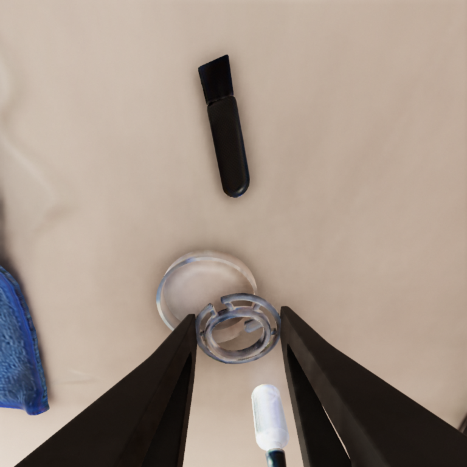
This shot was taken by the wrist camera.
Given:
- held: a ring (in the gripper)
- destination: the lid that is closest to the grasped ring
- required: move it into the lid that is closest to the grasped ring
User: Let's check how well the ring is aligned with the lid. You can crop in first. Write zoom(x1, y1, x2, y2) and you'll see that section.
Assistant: zoom(110, 170, 380, 440)
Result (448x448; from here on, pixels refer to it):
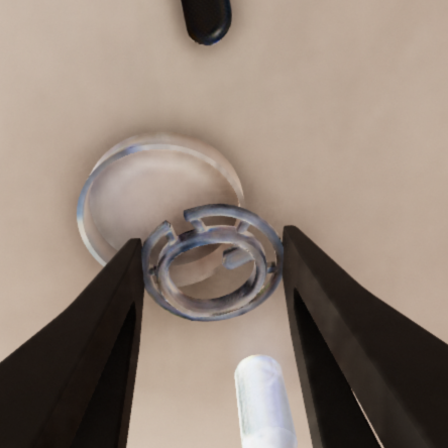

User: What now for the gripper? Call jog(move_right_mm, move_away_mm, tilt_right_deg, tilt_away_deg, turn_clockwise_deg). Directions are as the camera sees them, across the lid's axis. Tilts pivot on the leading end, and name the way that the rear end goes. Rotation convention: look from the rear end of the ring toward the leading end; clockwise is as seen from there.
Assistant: jog(-13.6, -6.0, -1, -4, 0)
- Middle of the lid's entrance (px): [162, 220]
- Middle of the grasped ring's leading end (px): [209, 262]
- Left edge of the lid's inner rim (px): [81, 216]
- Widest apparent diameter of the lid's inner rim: 159 px
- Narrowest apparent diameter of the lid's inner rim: 133 px
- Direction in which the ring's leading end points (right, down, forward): [-0.01, -0.41, 0.91]
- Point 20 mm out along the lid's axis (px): [154, 272]
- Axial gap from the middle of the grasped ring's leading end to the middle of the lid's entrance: 9 mm
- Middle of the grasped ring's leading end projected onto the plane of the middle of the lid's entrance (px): [209, 241]
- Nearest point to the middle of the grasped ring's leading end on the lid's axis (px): [159, 241]
